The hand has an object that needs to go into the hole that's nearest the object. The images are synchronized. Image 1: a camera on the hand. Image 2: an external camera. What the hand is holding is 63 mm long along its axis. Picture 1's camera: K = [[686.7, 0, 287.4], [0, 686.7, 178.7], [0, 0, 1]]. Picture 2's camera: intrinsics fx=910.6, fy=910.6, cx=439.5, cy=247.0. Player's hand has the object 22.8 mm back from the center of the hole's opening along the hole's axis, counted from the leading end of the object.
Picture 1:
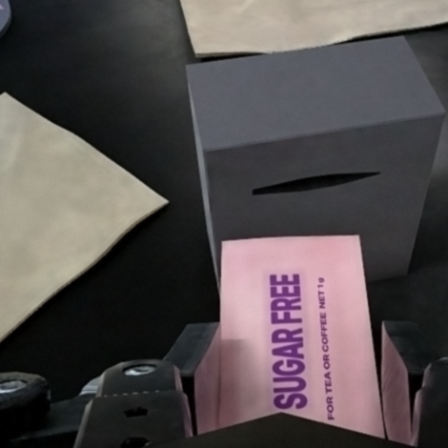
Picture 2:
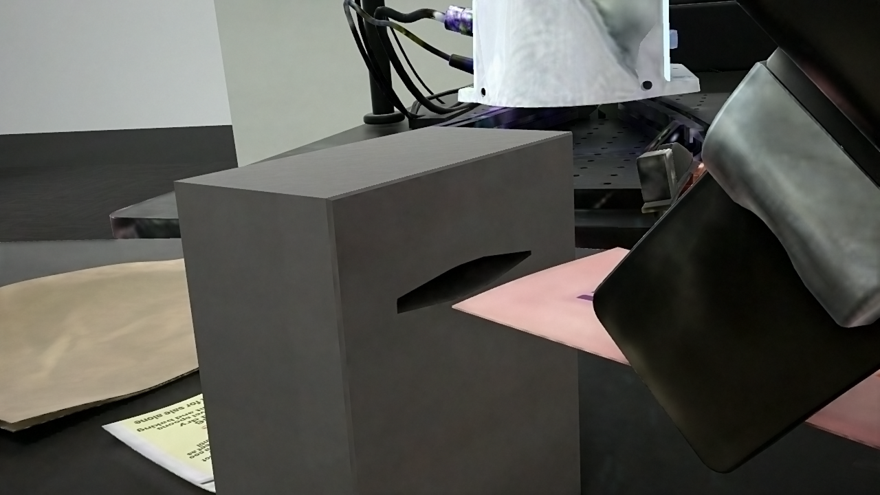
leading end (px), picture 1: (290, 237)
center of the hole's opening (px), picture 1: (317, 182)
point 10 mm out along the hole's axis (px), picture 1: (326, 208)
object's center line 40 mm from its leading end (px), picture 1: (298, 389)
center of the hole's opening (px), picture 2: (470, 277)
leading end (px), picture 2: (540, 273)
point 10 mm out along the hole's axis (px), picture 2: (519, 285)
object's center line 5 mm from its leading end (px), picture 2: (567, 281)
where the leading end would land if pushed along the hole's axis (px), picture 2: (418, 254)
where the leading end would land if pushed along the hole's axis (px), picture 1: (272, 172)
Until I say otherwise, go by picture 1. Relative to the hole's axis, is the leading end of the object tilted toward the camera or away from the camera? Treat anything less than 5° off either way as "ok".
ok
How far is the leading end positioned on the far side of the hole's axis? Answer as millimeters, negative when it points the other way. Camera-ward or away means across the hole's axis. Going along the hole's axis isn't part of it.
-10
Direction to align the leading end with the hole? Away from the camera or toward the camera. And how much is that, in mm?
away, 10 mm
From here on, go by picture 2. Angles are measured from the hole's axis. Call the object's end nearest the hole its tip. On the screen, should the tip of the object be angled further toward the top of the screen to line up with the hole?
No
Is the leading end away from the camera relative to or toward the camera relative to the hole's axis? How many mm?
toward, 15 mm
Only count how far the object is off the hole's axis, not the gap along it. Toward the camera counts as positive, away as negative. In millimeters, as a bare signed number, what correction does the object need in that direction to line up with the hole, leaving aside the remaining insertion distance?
-15
